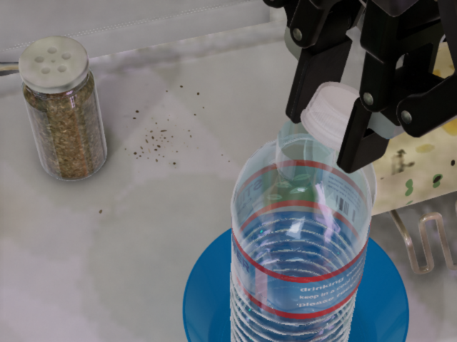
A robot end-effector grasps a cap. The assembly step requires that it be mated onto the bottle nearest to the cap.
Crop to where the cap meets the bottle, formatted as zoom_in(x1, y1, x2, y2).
zoom_in(250, 50, 430, 230)
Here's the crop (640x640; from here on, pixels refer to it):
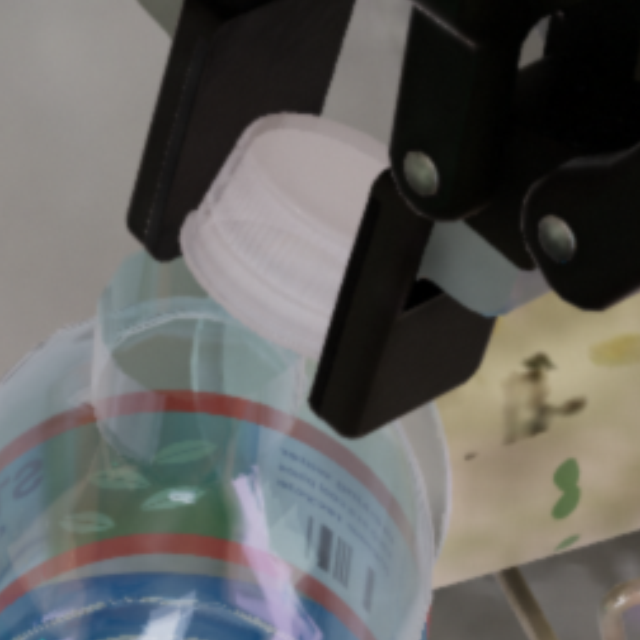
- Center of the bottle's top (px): (202, 316)
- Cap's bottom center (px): (293, 286)
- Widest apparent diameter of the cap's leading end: 254 px
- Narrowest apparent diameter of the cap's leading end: 115 px
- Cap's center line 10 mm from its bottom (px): (335, 216)
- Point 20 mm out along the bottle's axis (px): (209, 208)
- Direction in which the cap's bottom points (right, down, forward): [-0.40, 0.75, 0.52]
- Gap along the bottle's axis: 14.1 mm
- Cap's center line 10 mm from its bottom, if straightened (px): (299, 231)
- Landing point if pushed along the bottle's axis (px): (286, 360)

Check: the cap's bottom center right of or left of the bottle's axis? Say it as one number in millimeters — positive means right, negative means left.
10.0

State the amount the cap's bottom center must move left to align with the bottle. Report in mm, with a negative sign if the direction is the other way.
10.0

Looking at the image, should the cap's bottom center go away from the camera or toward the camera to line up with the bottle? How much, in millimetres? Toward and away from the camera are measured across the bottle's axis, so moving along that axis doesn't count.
5.4 mm away

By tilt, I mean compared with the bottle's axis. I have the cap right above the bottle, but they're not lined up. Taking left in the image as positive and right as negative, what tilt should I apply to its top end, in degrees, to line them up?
22.5°

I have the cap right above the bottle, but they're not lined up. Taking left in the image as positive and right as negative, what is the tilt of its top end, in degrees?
-22.5°

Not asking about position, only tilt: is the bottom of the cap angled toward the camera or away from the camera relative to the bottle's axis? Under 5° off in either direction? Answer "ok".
Toward
